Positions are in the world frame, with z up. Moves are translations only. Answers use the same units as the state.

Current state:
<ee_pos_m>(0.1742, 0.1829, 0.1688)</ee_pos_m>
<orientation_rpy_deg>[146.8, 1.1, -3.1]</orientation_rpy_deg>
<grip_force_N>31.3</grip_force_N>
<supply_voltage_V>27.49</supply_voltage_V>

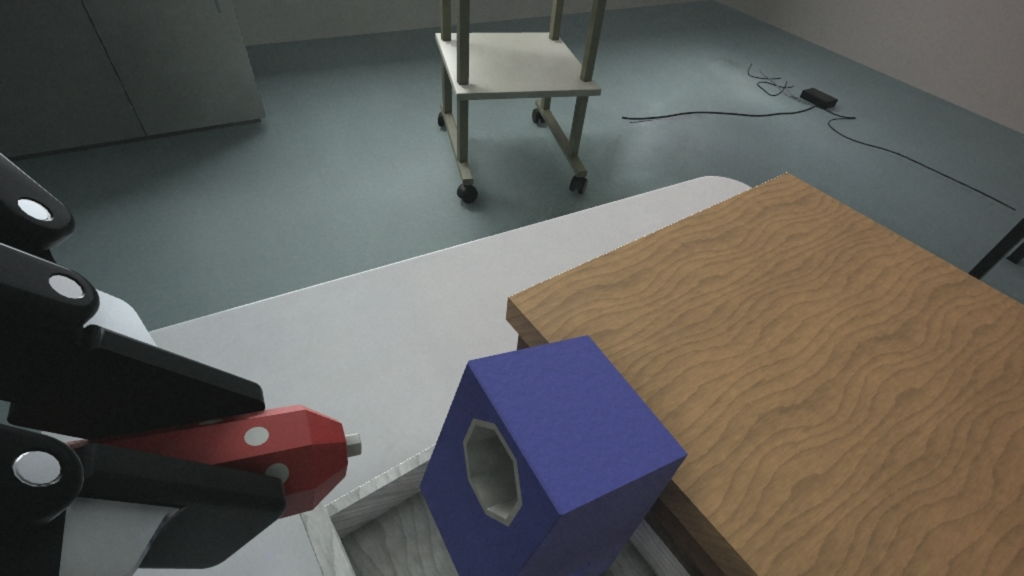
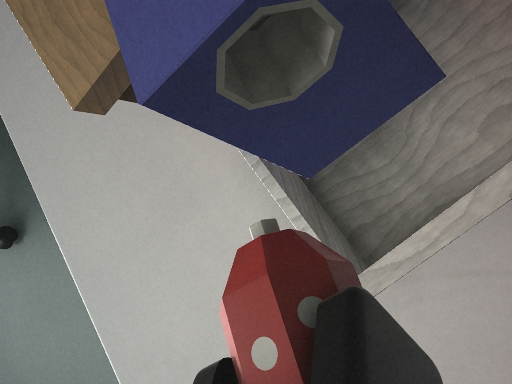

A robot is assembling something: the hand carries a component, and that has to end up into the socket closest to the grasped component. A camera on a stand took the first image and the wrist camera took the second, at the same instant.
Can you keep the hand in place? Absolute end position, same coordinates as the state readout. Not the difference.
(0.1742, 0.1829, 0.1688)
